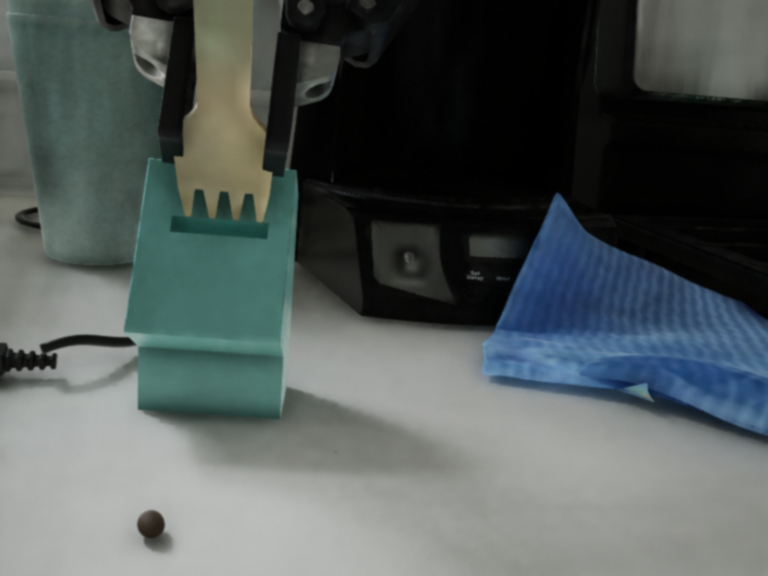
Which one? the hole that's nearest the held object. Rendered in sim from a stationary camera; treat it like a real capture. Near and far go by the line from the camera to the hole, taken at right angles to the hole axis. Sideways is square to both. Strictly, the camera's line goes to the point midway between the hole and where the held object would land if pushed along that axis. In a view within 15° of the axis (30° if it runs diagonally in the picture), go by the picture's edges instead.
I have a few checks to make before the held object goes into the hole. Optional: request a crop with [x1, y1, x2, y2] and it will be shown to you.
[0, 0, 390, 390]
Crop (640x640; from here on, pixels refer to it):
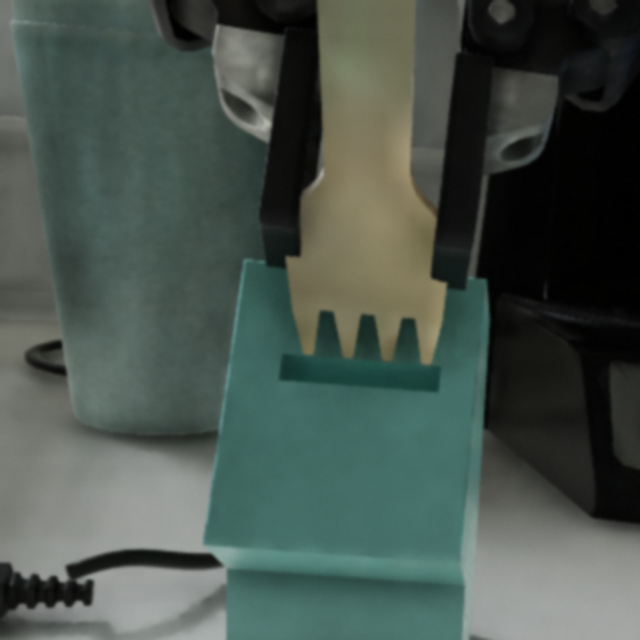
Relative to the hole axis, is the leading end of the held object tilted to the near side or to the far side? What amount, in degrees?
15° to the near side
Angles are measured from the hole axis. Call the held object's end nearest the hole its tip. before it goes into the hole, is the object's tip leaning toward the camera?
yes
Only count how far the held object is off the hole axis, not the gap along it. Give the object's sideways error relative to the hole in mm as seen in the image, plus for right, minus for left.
+2.6 mm
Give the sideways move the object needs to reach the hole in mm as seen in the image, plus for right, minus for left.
-2.6 mm
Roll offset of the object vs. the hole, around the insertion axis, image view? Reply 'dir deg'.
ccw 2
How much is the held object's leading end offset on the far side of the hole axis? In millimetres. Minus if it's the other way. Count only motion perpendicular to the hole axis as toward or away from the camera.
1.2
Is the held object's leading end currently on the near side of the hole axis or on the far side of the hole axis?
far side
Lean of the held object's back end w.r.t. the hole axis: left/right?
right
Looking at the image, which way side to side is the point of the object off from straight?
Left
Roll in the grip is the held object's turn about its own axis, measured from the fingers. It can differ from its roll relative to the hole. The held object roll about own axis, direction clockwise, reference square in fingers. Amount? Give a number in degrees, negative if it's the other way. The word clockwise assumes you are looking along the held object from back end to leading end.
-1
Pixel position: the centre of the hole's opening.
(360, 373)
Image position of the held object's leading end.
(368, 355)
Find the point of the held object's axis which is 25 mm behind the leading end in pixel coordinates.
(368, 271)
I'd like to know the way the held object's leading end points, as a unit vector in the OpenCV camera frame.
[-0.16, 0.54, 0.83]
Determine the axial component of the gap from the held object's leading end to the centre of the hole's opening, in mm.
5.0
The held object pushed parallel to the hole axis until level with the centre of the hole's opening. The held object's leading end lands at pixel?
(371, 364)
